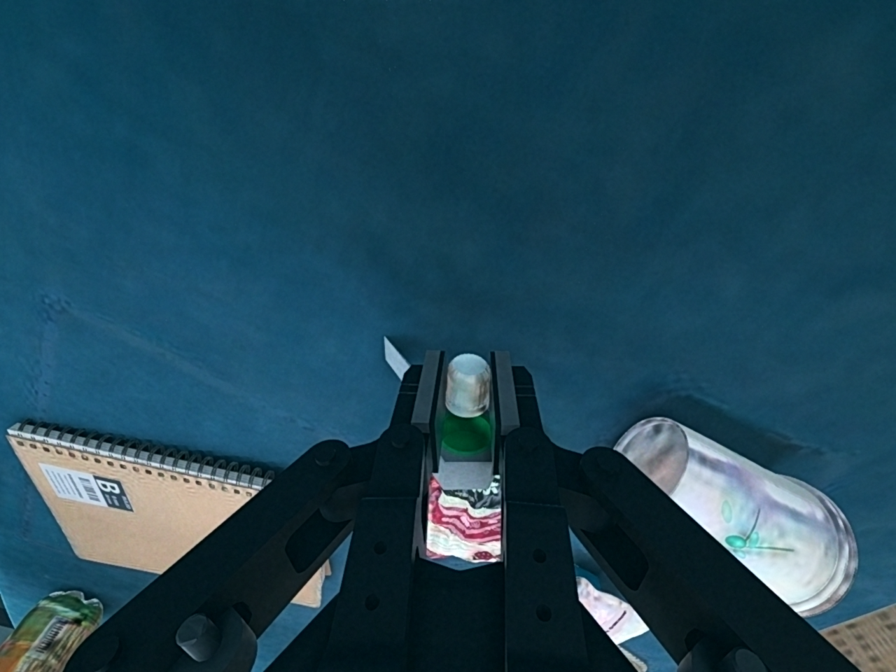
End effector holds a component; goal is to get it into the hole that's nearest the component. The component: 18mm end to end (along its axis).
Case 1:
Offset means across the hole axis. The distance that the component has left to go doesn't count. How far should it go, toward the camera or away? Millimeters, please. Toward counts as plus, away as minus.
+2.1 mm
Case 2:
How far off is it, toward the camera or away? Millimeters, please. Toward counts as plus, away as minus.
-2.1 mm
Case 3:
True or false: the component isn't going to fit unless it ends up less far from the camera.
True
